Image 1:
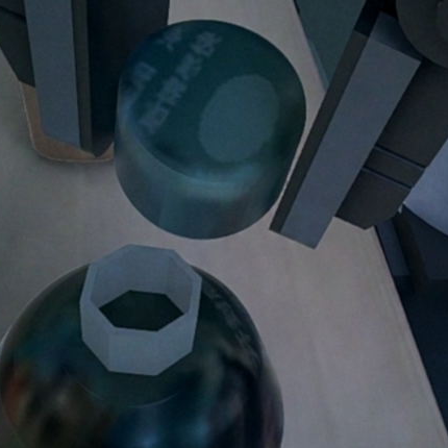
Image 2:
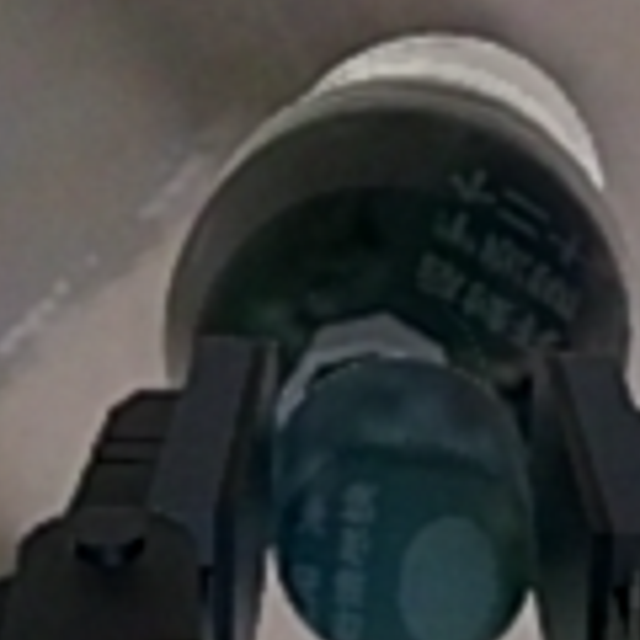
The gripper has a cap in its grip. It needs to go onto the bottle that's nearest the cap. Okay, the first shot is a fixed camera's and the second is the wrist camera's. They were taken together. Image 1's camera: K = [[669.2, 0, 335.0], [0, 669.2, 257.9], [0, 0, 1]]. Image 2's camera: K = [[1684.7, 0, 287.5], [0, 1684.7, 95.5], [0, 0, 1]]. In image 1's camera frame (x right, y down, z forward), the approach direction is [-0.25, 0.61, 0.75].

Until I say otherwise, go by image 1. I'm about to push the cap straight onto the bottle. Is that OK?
Not yet. Tilt the cap's tail end 14.8° away from the camera, pivoting on its leading end. Shift the cap 7.0 mm left and 2.3 mm toward the camera. Then slide it straight on.
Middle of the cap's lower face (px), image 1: (203, 162)
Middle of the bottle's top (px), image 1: (143, 289)
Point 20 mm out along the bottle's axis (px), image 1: (147, 208)
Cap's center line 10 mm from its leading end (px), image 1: (210, 121)
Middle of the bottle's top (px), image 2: (363, 426)
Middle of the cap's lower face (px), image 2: (400, 469)
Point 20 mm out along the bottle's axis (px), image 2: (345, 484)
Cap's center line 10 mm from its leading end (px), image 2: (403, 530)
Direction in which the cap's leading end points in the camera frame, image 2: [0.04, -0.33, 0.94]
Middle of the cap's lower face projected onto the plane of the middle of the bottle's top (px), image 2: (418, 389)
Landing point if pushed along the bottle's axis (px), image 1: (187, 281)
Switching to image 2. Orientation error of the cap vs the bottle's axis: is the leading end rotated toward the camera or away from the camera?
Toward
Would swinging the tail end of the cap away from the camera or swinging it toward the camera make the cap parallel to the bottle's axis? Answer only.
Toward
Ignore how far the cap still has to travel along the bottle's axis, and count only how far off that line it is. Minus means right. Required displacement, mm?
4.7 mm
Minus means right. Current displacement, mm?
-4.7 mm
